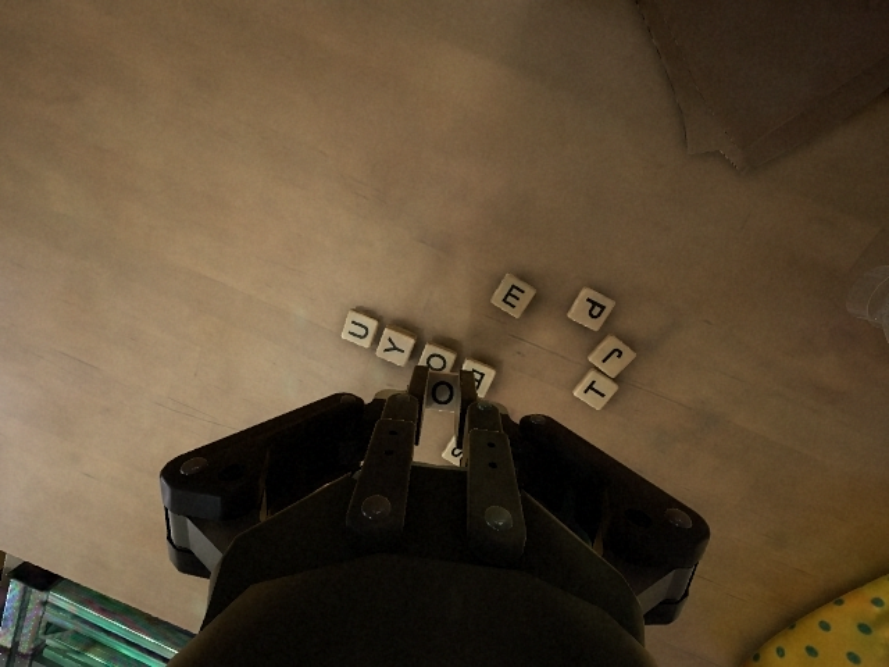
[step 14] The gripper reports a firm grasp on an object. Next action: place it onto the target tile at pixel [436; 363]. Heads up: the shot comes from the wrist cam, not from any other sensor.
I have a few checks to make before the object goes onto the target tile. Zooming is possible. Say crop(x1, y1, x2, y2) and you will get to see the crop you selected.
crop(380, 310, 520, 450)
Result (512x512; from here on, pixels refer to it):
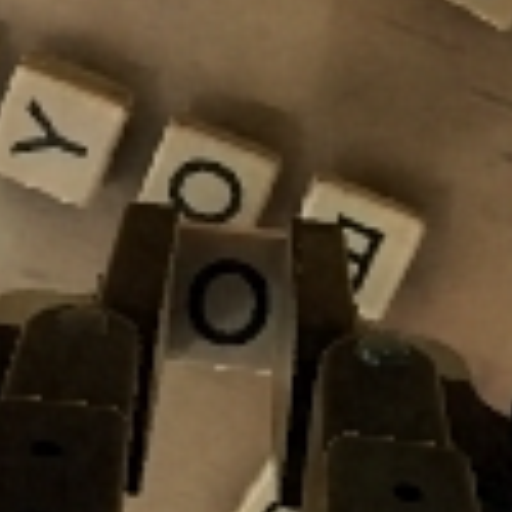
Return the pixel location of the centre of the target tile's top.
(204, 194)
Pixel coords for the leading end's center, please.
(228, 292)
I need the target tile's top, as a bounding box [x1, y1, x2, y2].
[127, 118, 283, 267]
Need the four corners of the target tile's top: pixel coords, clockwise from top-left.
(169, 118), (283, 164), (238, 267), (127, 222)
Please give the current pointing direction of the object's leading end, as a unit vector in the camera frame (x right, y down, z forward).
[0.05, -0.11, 0.99]
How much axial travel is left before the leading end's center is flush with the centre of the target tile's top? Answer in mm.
31.0 mm
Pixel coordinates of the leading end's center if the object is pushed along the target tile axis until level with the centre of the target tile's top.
(250, 213)
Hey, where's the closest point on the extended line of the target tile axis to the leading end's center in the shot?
(174, 269)
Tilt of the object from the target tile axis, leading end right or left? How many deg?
Can't tell exactly from this view: probably between 20 degrees left and 8 degrees right. A closer look or another angle would help.
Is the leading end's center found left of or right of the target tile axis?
right
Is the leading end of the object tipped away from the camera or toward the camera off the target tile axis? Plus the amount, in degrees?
Unclear from this view: somewhere between 6 degrees away and 34 degrees away. A closer look or another angle would help.
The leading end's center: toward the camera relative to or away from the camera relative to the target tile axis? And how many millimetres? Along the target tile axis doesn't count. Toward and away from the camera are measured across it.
away, 0.7 mm
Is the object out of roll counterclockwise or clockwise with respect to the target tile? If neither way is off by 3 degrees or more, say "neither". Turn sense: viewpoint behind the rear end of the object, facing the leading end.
counterclockwise
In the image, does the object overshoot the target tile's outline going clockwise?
No.
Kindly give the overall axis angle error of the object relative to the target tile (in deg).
9 degrees
